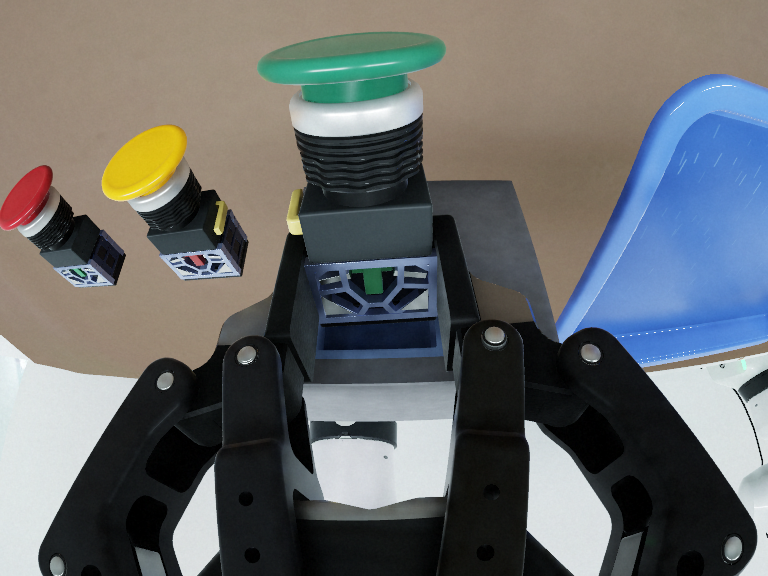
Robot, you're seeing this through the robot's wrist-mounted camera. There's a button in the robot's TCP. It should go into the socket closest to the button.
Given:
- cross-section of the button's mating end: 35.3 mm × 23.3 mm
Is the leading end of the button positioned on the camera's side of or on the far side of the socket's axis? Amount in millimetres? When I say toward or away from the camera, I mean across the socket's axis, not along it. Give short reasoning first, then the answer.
Leading end at [377, 299], socket at [371, 310]
Gap along the axis ≈ 5.4 mm
Pushed straight in, it lands at [379, 308]
Its miss has a component of 0.9 px away from the camera
Scale that way ≈ 2.58 px/mm
Offset = 0.9 / 2.58 = 0.3 mm
=> far side, 0.3 mm

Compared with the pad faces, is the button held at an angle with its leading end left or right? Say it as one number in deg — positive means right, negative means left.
-1

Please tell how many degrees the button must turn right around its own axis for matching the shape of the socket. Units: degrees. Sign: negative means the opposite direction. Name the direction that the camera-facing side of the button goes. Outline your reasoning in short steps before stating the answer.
Across its leading end, its midline runs from [323, 302] to [432, 295]
Matched to the socket, that would run from [323, 301] to [433, 297]
So it's rolled about 2° right
=> -2

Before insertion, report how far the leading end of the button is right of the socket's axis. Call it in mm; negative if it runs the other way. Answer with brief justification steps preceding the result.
Leading end at [377, 299], socket at [371, 310]
Gap along the axis ≈ 5.4 mm
Pushed straight in, it lands at [379, 308]
Its miss has a component of 7.5 px right
Scale that way ≈ 3.04 px/mm
Offset = 7.5 / 3.04 = 2.5 mm
=> +2.5

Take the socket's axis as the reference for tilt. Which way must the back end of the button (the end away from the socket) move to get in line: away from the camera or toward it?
Toward it

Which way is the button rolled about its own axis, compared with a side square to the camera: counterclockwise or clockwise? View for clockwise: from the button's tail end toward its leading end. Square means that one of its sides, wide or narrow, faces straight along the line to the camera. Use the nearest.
clockwise
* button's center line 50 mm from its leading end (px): [361, 152]
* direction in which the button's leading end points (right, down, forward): [0.07, 0.71, 0.70]
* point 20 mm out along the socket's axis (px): [365, 273]
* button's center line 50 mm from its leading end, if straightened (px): [362, 173]
